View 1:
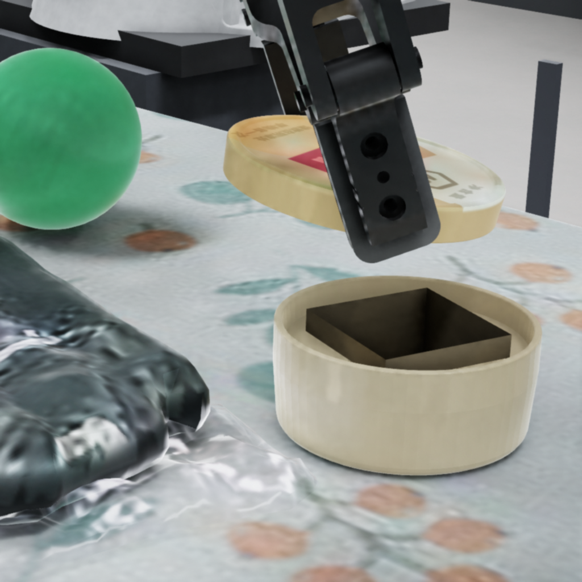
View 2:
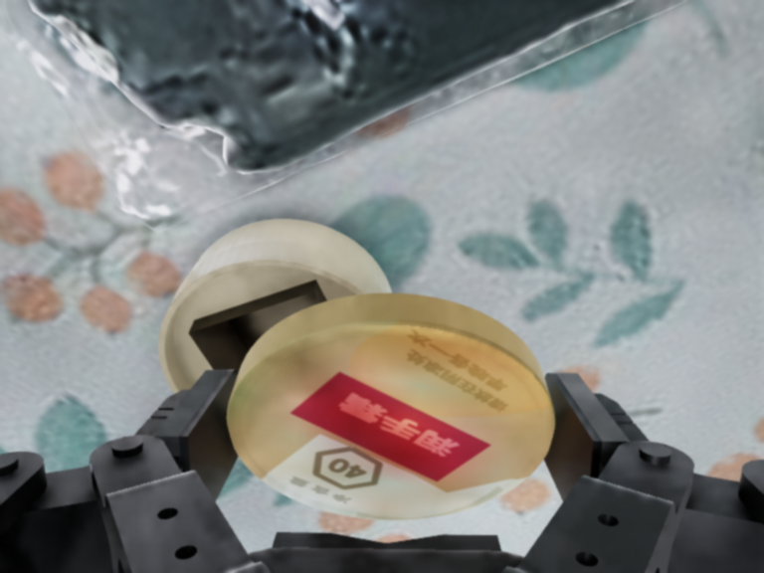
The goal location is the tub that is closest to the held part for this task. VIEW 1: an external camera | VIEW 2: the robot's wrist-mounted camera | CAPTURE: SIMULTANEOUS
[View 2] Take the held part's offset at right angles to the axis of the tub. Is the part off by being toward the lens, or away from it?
Toward the lens, 11 mm.
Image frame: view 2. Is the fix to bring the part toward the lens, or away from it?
Away from the lens, 11 mm.
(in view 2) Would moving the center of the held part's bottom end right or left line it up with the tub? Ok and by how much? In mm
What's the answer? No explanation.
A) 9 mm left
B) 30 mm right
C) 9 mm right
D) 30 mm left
D
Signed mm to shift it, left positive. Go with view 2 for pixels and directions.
30 mm
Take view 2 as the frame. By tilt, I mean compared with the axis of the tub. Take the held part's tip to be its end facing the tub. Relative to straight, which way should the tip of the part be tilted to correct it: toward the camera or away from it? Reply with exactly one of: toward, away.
away
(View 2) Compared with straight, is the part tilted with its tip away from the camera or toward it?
It's tilted with its tip toward the camera.
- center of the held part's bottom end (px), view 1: (359, 193)
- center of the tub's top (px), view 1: (407, 320)
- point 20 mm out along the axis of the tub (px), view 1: (412, 245)
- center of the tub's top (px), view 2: (280, 364)
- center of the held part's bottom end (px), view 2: (390, 405)
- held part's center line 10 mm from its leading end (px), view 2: (390, 440)
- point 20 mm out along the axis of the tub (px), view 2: (269, 415)
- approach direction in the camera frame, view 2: [0.00, -0.54, 0.84]
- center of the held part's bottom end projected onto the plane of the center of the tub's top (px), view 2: (389, 343)
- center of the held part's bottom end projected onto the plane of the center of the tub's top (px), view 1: (355, 279)
